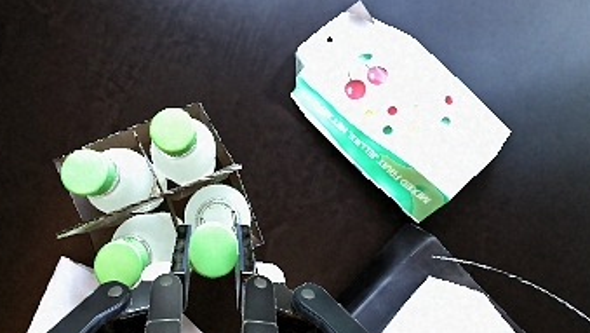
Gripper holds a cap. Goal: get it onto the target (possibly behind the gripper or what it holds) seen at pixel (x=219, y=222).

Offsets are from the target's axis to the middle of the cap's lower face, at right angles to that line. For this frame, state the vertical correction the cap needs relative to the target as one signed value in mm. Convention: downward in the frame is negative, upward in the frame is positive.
+12.2 mm
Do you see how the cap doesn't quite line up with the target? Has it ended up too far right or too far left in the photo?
It's ended up too far left.
